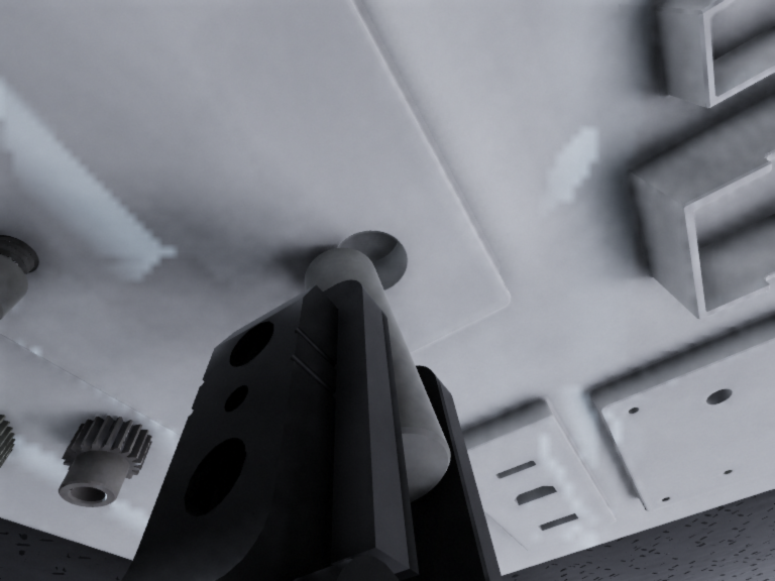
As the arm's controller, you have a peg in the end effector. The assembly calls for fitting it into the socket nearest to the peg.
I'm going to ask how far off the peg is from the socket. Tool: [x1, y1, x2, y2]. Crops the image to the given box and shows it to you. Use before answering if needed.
[240, 180, 440, 380]
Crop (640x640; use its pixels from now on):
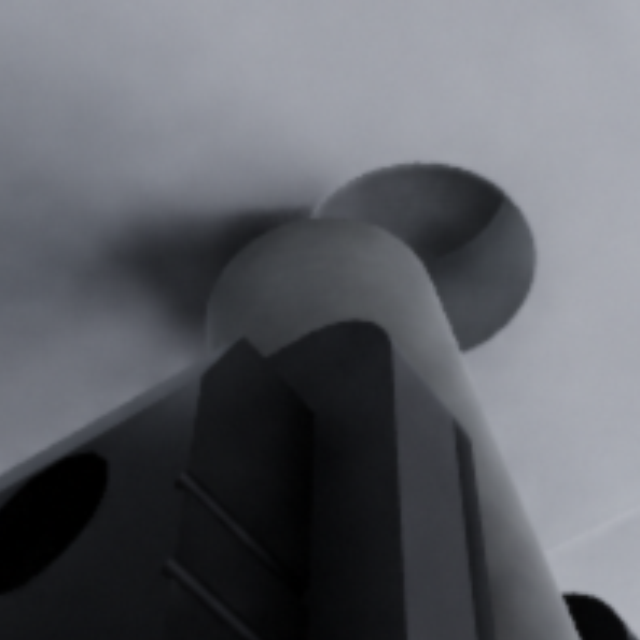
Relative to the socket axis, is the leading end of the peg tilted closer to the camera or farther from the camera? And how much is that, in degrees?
Farther, 5°
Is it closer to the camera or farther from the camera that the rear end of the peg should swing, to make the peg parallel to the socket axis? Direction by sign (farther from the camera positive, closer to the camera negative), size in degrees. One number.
+5
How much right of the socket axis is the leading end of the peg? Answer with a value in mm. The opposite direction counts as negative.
-7
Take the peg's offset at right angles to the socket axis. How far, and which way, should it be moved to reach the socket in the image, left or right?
7 mm right
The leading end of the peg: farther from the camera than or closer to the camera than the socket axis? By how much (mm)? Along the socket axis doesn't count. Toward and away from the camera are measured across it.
Farther, 2 mm
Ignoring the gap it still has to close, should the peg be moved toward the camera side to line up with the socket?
Yes
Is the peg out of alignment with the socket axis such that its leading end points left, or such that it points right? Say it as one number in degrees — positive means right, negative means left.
-7
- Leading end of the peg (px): x=322, y=317
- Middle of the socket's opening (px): x=416, y=268
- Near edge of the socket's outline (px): x=411, y=163
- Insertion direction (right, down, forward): [-0.10, -0.60, 0.79]
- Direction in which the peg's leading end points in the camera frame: [-0.22, -0.52, 0.83]
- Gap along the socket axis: 2 mm
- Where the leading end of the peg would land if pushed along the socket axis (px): x=322, y=300
